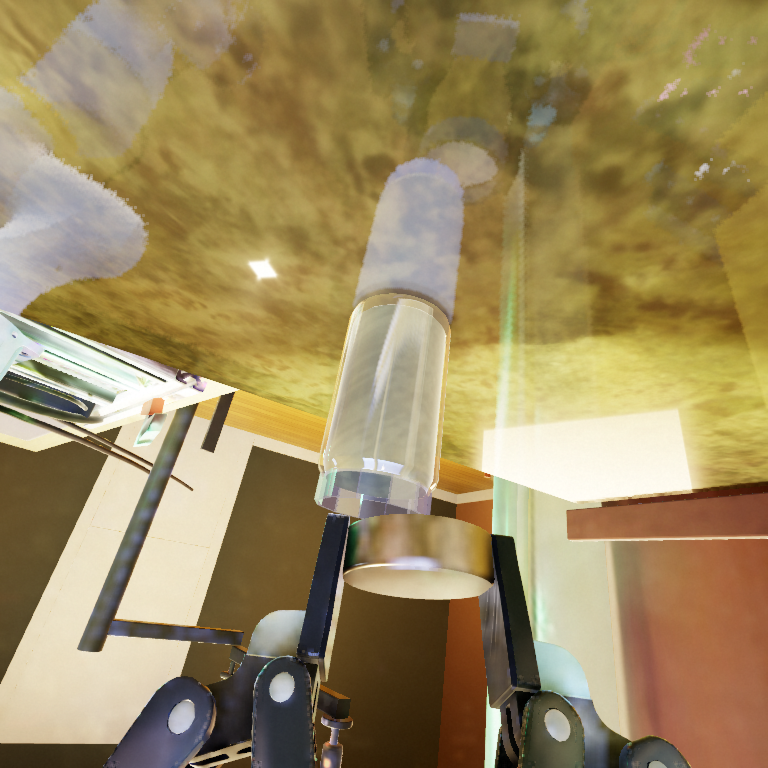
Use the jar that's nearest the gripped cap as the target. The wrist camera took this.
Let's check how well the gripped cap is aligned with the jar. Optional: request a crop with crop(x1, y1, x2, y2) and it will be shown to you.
crop(240, 240, 630, 630)
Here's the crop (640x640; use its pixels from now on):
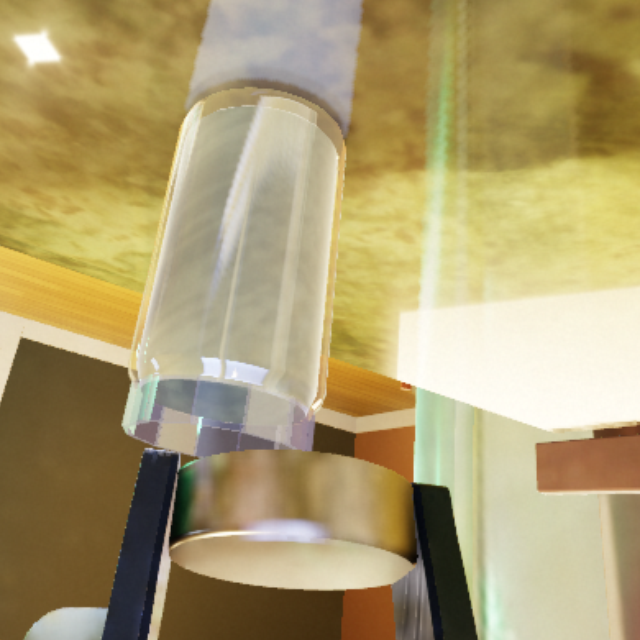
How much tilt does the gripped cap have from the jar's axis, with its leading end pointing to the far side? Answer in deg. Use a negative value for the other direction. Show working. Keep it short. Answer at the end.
If it were straight, the gripped cap would be seen about 84° from end-on
It's seen about 73° from end-on
Its rear end leans 84 - 73 = 11° to the near side, so its leading end points to the far side
=> 11
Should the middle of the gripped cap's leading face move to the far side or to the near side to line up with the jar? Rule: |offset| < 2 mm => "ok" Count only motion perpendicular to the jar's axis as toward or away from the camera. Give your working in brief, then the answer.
Leading end at (291, 491), jar at (215, 446)
Gap along the axis ≈ 7.1 mm
Pushed straight on, it lands at (295, 452)
Its miss has a component of 6.3 px to the near side
Scale that way ≈ 0.83 px/mm
Offset = 6.3 / 0.83 = 7.6 mm
=> far side
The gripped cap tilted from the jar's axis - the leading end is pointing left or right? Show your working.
Leading end at (291, 491)
10 mm back along its center line: (289, 548)
If it were straight, that would be at (284, 549)
The difference has a component of 4.5 px right
At about 5.6 px/mm, that's 4.5 / 5.6 = 0.8 mm
Its rear end leans asin(0.8 / 10) = 5° that way, so its leading end points left
=> left
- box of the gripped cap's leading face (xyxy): [171, 449, 414, 524]
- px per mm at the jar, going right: 4.9
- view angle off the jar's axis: 81 deg
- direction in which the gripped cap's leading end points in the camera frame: [0.07, -0.79, 0.61]
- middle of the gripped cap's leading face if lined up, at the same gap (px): (209, 482)
